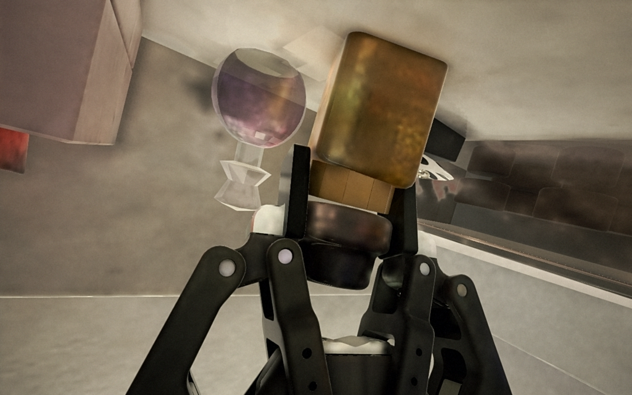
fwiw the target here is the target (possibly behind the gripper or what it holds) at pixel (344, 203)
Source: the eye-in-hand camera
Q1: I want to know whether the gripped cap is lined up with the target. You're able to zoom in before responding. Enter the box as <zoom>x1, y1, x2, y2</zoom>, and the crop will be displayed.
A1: <zoom>260, 150, 440, 330</zoom>
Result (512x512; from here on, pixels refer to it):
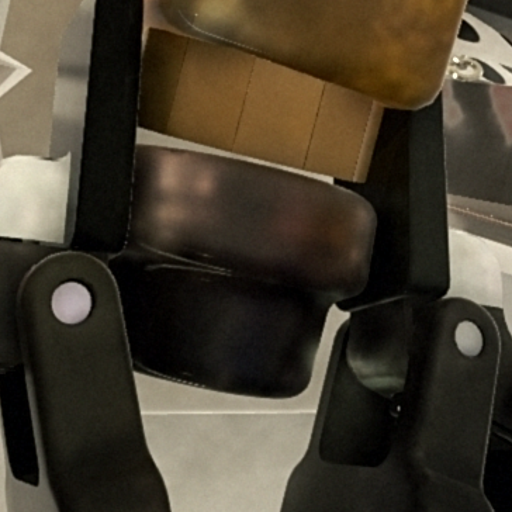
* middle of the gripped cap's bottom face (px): (230, 173)
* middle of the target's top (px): (241, 151)
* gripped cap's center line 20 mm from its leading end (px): (206, 300)
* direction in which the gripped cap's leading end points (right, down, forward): [0.20, -0.97, 0.15]
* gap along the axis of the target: 3.9 mm
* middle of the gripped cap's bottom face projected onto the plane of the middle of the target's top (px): (236, 150)
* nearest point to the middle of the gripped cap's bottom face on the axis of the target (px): (235, 174)

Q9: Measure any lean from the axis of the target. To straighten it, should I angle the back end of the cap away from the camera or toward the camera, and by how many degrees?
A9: Away from the camera, 10 degrees

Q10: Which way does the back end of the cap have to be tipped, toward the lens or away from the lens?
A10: Away from the lens

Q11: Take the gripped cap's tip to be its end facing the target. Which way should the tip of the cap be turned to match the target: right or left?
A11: Right

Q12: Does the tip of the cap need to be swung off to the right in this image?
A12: Yes.
